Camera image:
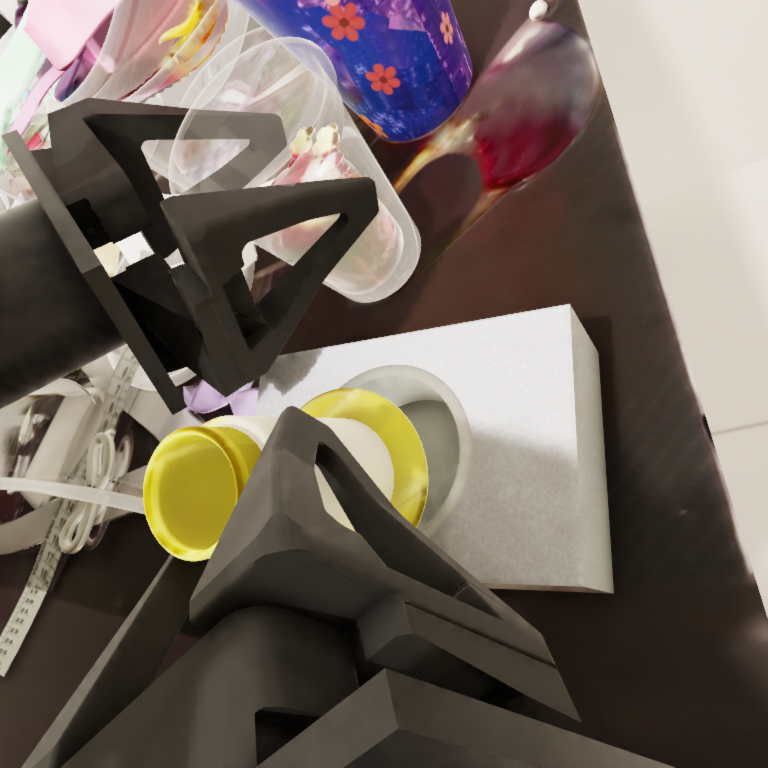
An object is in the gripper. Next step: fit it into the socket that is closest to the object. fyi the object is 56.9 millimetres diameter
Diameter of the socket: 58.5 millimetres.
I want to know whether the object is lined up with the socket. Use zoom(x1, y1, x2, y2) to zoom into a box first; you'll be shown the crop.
zoom(50, 290, 510, 750)
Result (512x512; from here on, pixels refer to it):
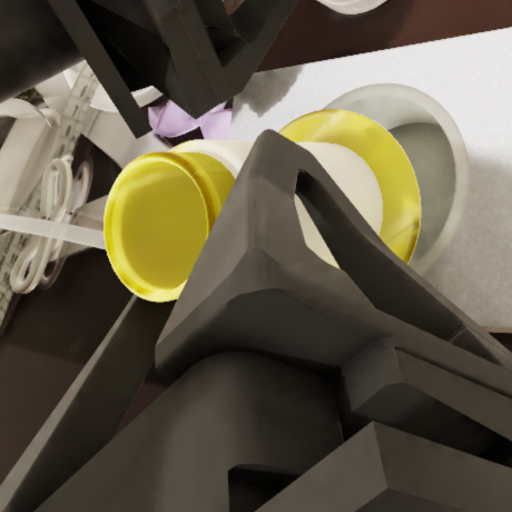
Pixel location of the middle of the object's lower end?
(331, 207)
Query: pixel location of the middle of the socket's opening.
(367, 185)
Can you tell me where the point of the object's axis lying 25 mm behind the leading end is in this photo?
(280, 212)
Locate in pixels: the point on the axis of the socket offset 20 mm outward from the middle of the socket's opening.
(333, 169)
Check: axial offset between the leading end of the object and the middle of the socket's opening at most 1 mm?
no
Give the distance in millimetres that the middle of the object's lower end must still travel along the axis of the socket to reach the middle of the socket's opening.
14 mm
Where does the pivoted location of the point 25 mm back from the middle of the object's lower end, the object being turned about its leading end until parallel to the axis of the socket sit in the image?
(279, 188)
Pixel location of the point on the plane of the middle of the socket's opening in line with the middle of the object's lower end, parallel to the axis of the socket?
(356, 216)
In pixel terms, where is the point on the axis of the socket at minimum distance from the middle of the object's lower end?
(343, 174)
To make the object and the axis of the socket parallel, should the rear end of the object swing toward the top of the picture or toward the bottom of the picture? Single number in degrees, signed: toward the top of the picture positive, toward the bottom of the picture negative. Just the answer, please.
13
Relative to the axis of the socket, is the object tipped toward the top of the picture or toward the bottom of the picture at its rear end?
down
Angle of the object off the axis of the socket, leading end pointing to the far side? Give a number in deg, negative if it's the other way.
7
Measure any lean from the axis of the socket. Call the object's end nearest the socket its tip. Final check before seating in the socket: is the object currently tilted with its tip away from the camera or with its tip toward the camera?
It is tilted with its tip 7° away from the camera.
